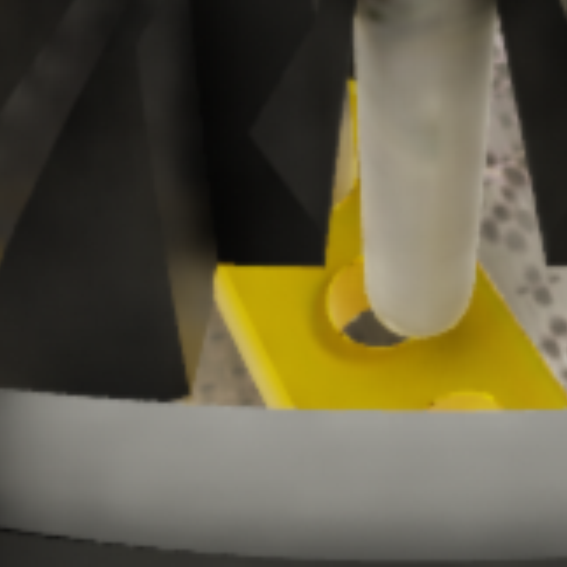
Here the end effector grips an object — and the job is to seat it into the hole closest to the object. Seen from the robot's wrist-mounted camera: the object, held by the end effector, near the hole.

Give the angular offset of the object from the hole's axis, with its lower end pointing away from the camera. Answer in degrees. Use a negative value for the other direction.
-13
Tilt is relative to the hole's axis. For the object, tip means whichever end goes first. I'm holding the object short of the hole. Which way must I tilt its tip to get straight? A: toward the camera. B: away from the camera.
B
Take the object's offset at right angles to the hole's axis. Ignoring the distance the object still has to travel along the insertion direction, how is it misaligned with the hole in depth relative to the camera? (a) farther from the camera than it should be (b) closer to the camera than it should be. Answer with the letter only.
b
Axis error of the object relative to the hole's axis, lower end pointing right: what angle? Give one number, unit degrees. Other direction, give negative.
-1
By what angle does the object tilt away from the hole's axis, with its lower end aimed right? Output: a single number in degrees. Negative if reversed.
-1
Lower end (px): [418, 309]
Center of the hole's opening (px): [380, 300]
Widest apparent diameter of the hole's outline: 102 px
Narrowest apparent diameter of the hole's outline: 89 px
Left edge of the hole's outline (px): [328, 301]
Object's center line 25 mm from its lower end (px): [421, 188]
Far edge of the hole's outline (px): [379, 256]
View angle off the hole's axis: 28°
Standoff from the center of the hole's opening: 4.9 mm
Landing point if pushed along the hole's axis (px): [418, 323]
